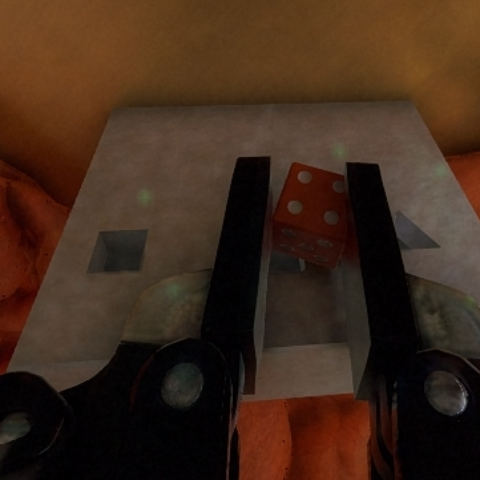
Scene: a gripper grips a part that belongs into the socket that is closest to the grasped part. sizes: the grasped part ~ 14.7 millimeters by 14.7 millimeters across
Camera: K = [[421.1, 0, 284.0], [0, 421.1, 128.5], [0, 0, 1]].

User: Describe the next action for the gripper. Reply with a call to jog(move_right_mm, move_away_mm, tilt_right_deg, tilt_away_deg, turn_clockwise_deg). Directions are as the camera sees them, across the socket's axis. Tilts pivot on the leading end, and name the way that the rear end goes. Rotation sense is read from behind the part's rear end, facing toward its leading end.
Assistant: jog(-10.0, 0.8, -1, 13, -21)
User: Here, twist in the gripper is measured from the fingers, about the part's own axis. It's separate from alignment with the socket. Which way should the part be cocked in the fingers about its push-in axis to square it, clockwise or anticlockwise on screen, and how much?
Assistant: anticlockwise, 15°
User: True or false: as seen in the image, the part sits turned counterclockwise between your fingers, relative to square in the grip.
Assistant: False
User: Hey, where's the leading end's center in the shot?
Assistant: (311, 230)
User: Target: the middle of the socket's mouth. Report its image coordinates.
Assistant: (267, 242)
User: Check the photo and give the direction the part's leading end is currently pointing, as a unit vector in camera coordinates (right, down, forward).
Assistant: [-0.03, 0.63, 0.78]
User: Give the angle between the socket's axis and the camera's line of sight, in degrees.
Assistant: 37 degrees
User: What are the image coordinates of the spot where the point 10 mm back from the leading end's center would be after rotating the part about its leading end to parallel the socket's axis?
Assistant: (314, 200)
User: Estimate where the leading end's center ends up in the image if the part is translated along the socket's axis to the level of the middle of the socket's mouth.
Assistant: (309, 248)
